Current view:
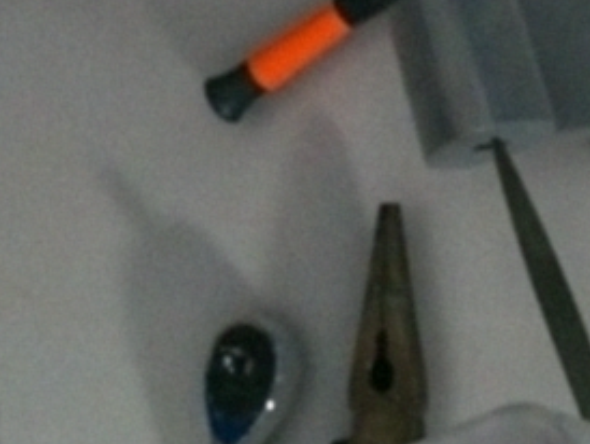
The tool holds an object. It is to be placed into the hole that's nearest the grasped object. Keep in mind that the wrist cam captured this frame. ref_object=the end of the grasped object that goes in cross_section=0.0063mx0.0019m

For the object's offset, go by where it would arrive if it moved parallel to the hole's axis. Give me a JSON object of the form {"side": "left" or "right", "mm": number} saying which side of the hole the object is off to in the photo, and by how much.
{"side": "right", "mm": 1}
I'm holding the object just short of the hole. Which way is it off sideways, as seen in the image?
Right.
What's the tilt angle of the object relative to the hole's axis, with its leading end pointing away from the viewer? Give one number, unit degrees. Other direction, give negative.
9
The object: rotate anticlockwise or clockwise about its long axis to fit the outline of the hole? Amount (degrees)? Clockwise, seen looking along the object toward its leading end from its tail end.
Unclear from this view: probably between 19 degrees clockwise and 15 degrees anticlockwise. I'd look again from closer, or from another side.
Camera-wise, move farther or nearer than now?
Farther
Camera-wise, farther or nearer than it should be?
Nearer
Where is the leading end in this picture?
[494, 137]
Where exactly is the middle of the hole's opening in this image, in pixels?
[490, 146]
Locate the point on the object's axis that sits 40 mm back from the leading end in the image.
[561, 314]
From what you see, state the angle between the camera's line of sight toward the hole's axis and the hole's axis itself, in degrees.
76 degrees
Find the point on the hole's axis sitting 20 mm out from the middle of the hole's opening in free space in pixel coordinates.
[515, 231]
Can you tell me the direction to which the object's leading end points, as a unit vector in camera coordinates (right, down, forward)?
[-0.32, -0.84, 0.43]
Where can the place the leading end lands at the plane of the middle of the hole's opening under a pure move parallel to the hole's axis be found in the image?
[491, 127]
